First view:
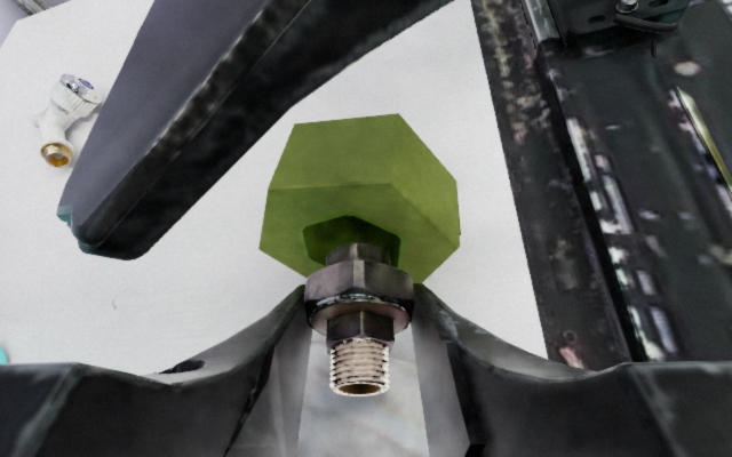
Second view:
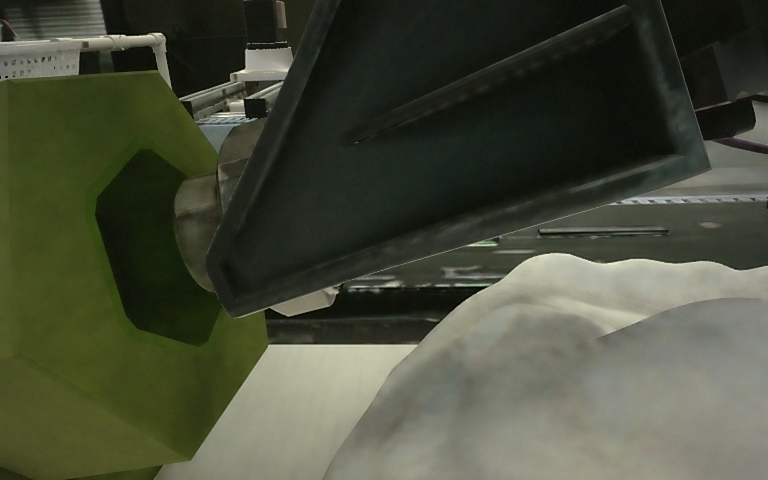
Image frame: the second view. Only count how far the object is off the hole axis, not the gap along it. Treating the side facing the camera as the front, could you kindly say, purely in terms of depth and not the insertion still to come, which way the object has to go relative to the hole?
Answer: Toward the front

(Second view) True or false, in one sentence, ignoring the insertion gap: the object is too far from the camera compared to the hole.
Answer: True, it is too far from the camera.

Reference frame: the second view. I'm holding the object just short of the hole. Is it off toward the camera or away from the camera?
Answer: It's off away from the camera.

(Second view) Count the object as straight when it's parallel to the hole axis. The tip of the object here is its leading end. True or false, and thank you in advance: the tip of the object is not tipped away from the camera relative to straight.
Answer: True

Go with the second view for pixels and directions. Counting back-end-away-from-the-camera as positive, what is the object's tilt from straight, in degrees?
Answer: 8 degrees

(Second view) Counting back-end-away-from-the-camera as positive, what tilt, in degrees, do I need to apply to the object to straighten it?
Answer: -8 degrees
